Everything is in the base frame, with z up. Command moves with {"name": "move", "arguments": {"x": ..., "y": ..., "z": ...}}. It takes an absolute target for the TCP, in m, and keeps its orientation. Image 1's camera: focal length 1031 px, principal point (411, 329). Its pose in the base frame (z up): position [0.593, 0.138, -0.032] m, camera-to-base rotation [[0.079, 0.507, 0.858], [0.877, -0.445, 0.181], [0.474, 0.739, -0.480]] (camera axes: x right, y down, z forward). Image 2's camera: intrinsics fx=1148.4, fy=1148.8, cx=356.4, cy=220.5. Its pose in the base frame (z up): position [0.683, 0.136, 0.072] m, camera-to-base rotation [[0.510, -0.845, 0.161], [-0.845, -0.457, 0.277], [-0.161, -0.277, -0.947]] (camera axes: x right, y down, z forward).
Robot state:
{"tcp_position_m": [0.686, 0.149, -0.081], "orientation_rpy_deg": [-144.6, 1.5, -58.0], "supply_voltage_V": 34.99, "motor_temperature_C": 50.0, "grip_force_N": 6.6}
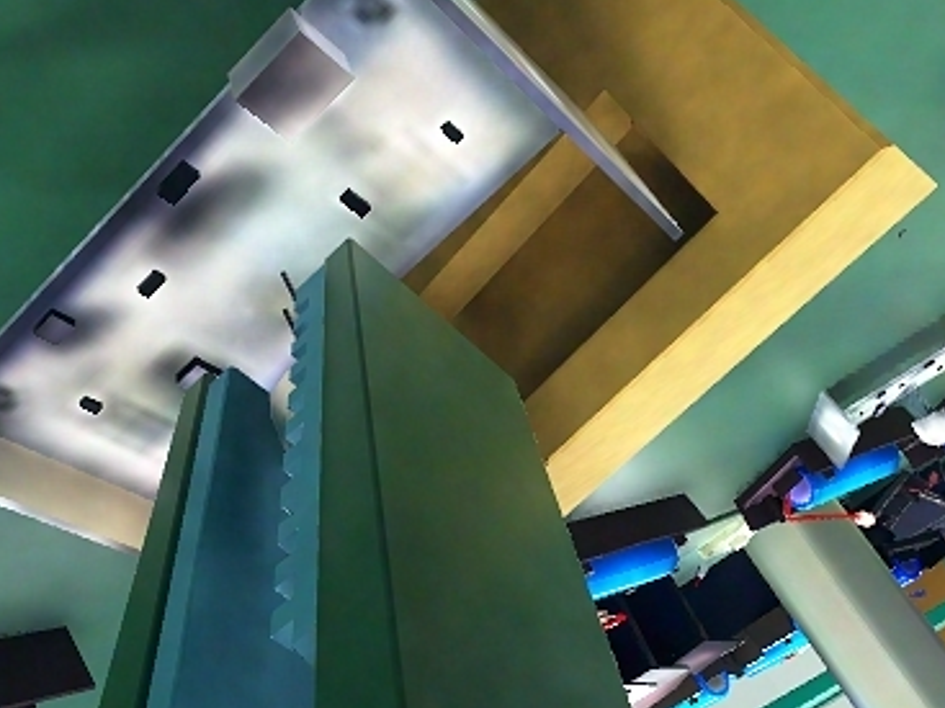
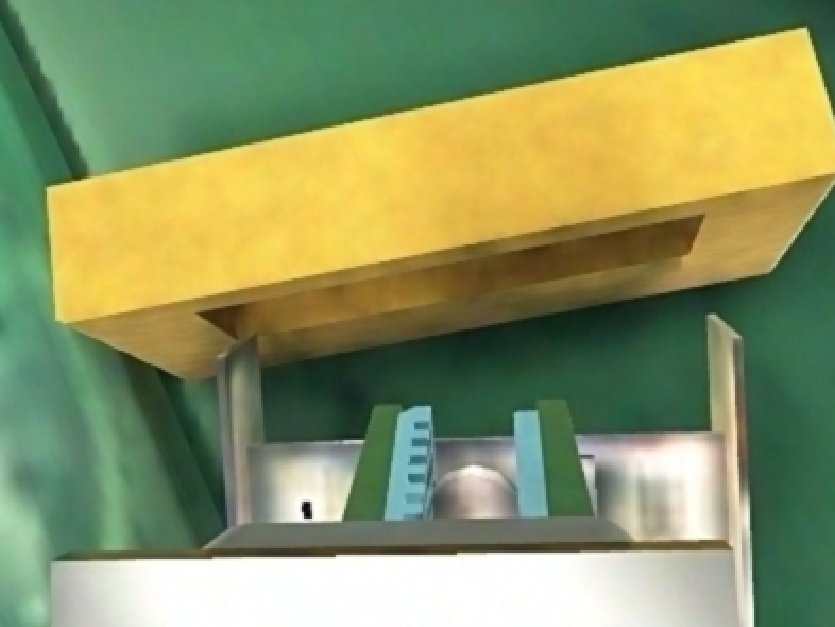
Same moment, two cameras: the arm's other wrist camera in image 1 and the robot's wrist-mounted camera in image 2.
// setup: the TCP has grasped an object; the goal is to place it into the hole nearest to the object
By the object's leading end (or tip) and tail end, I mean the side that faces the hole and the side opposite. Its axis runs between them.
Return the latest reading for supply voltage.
34.99 V
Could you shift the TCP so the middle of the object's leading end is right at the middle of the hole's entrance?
{"name": "move", "arguments": {"x": 0.692, "y": 0.156, "z": -0.084}}
